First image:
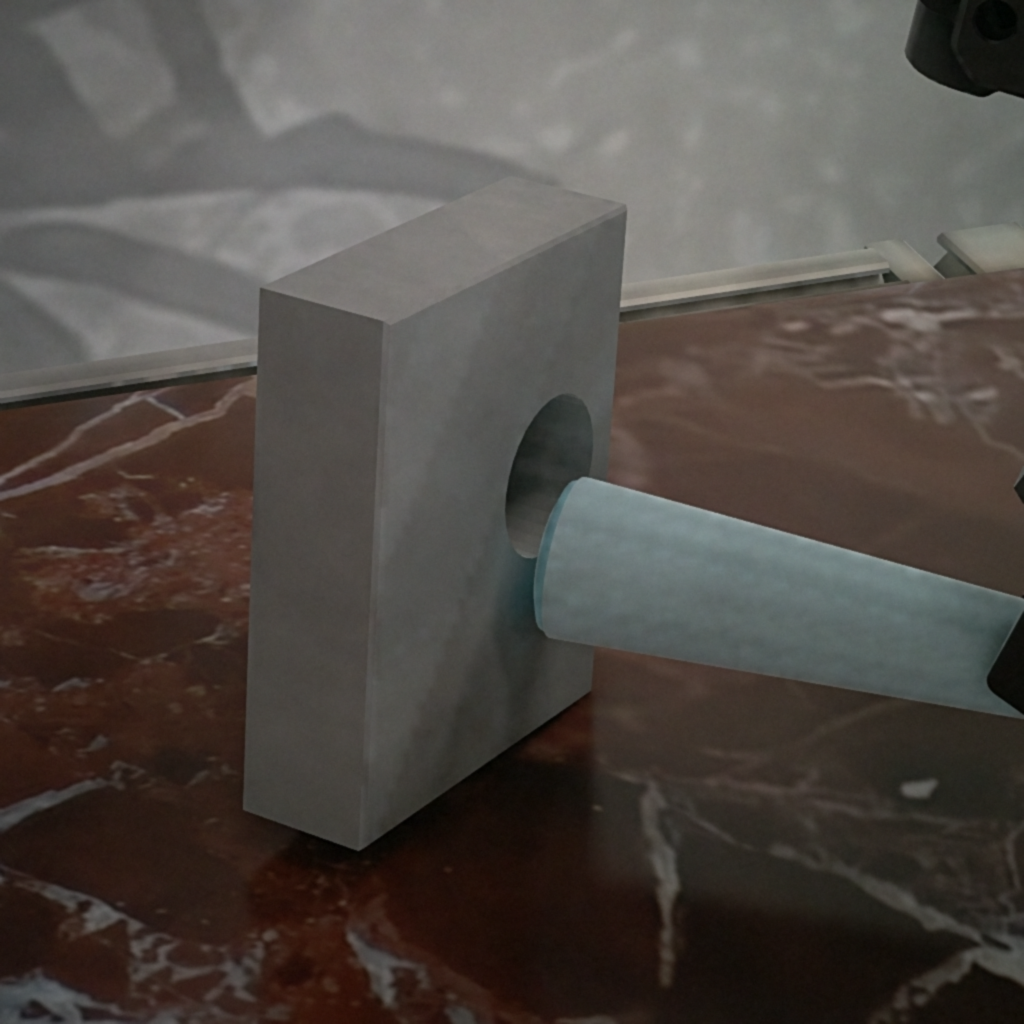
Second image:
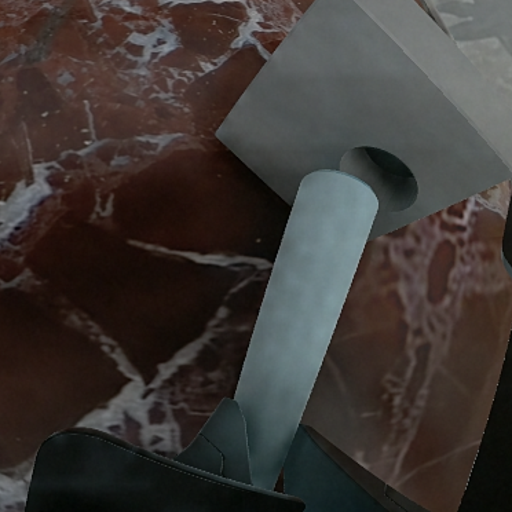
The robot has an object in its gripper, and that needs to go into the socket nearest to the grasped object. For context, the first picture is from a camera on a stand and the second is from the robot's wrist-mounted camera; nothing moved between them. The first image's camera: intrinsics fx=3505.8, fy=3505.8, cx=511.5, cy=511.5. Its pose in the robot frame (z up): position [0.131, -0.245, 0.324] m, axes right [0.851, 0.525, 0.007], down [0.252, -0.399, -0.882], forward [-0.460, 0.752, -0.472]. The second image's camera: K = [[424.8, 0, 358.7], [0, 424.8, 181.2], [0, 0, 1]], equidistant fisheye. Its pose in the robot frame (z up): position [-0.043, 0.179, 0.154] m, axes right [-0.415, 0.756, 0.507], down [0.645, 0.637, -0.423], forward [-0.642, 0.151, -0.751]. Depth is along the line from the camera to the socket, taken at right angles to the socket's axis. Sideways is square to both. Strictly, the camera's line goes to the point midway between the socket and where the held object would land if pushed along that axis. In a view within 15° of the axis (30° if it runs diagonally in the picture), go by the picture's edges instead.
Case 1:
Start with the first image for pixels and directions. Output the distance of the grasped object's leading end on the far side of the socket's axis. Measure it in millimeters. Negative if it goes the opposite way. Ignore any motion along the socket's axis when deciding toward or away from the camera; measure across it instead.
0

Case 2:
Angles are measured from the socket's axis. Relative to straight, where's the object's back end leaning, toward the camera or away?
It's leaning away from the camera.

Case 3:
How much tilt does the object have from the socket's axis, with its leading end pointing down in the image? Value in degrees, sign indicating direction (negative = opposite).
4

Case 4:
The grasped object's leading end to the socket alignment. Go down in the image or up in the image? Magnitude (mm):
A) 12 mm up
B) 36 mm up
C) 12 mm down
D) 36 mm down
A

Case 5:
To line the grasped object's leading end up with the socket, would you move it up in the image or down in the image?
up
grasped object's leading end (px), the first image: (550, 553)
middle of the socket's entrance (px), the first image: (549, 475)
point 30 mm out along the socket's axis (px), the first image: (705, 521)
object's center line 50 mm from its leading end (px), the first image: (839, 618)
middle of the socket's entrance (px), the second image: (377, 180)
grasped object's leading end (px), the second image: (341, 189)
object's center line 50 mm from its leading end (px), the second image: (294, 326)
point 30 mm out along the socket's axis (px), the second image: (337, 246)
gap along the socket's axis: 4 mm
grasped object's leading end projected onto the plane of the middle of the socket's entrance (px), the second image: (347, 181)
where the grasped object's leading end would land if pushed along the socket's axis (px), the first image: (528, 546)
